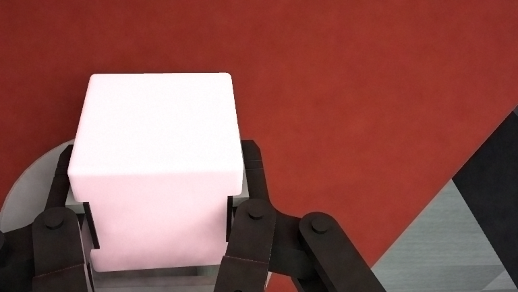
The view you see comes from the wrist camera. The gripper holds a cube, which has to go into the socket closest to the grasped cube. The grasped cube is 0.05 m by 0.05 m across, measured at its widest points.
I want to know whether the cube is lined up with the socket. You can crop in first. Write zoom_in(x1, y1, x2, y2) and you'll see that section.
zoom_in(20, 2, 310, 292)
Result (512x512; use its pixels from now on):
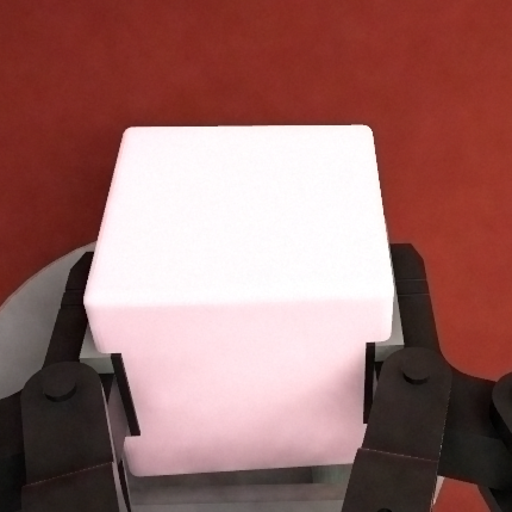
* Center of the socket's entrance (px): (226, 385)
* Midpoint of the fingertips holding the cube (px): (254, 271)
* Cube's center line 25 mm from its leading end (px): (254, 296)
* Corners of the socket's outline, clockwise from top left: (115, 296), (323, 307), (348, 483), (100, 487)
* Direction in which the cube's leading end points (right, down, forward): [-0.07, 0.75, 0.66]
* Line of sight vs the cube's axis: 40°
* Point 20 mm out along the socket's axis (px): (238, 329)
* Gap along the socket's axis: 1.0 cm
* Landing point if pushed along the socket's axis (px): (254, 402)
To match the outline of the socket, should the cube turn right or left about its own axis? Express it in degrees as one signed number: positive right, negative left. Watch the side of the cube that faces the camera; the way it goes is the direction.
4
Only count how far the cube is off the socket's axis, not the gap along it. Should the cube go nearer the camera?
No
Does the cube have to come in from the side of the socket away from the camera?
No
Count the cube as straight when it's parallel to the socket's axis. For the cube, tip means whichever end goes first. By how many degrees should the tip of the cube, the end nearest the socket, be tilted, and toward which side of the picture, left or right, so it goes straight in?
12° to the left
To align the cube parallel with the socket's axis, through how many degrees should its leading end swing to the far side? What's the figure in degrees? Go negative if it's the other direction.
1
